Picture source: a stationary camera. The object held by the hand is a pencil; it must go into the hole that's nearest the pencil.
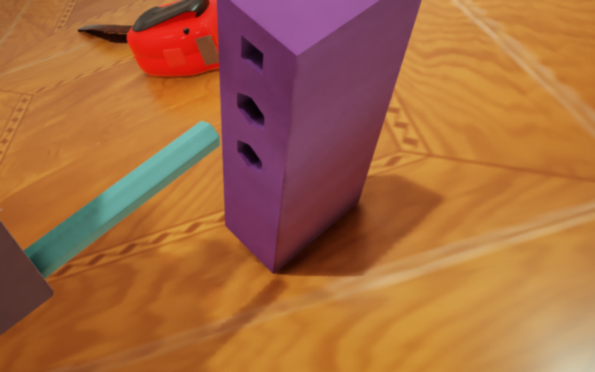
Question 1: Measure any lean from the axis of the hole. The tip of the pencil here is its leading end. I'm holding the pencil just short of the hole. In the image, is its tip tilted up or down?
Up

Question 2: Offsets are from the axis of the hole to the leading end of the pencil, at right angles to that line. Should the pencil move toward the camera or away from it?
away

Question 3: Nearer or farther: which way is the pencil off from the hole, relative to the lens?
Nearer

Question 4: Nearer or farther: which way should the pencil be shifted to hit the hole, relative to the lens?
Farther

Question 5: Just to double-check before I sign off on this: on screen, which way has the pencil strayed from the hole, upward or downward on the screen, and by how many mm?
Upward, 1 mm

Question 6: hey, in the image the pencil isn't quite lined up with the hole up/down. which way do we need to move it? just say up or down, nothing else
down

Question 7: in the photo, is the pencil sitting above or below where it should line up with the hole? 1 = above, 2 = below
1
